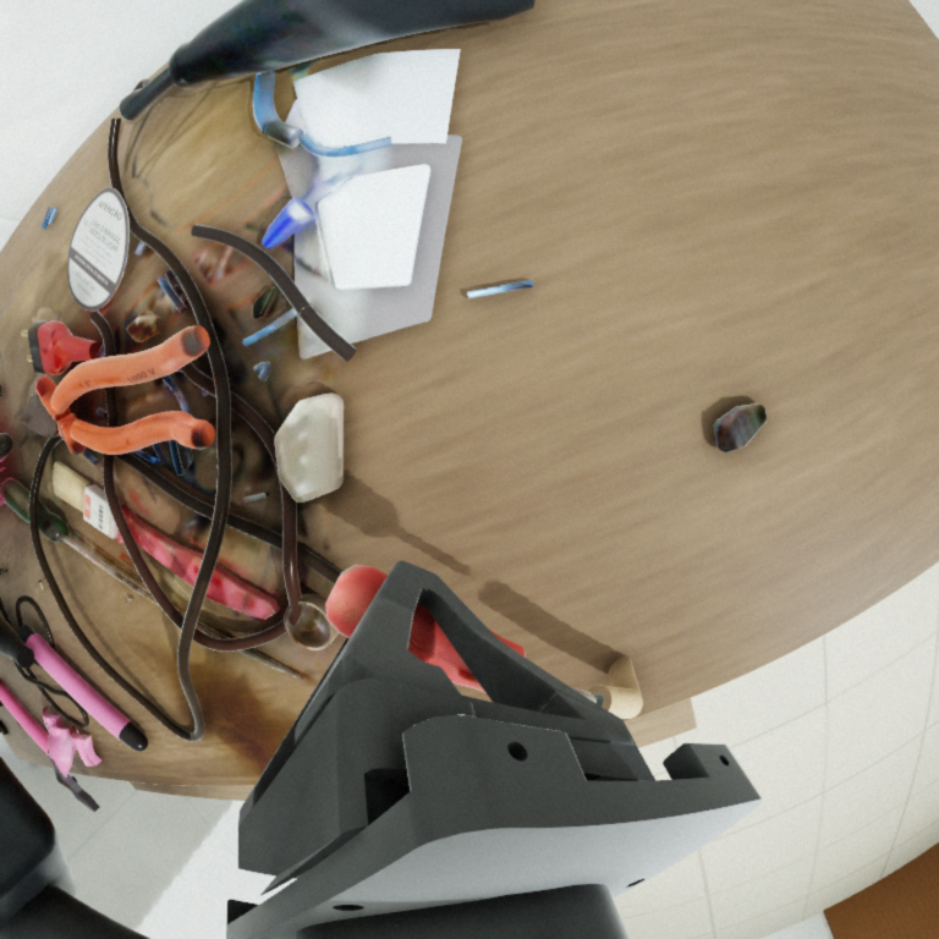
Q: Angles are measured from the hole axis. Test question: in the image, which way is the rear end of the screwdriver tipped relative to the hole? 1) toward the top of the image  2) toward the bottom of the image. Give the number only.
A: 1
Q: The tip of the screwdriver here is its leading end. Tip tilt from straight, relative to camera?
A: 20° toward the camera.
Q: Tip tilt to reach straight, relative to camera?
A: 20° away from the camera.
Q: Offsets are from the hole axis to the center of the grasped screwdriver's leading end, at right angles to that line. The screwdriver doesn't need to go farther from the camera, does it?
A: Yes, it does.
